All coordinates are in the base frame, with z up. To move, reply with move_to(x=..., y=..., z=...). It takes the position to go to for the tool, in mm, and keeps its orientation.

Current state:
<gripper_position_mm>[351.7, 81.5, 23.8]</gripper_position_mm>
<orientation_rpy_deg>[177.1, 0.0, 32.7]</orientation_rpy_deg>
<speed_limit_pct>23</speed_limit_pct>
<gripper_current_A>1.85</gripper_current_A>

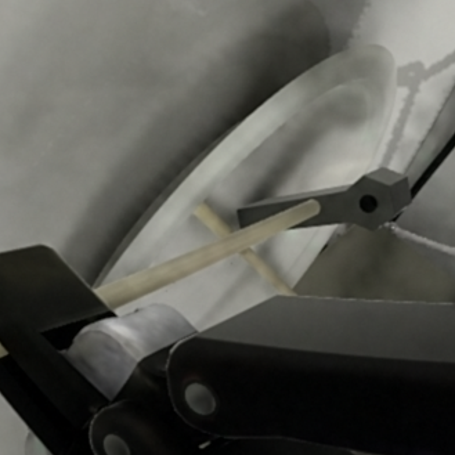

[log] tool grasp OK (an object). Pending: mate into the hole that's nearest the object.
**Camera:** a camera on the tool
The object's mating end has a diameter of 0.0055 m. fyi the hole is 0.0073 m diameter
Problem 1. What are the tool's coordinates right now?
[351.7, 81.5, 23.8]
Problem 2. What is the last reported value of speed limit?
23%
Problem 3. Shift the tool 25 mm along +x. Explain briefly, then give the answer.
Now at [351.7, 81.5, 23.8]
Move by [25.0, 0.0, 0.0]
x: 351.7 + 25.0 = 376.7
y: 81.5 + 0.0 = 81.5
z: 23.8 + 0.0 = 23.8
Answer: move_to(x=376.7, y=81.5, z=23.8)
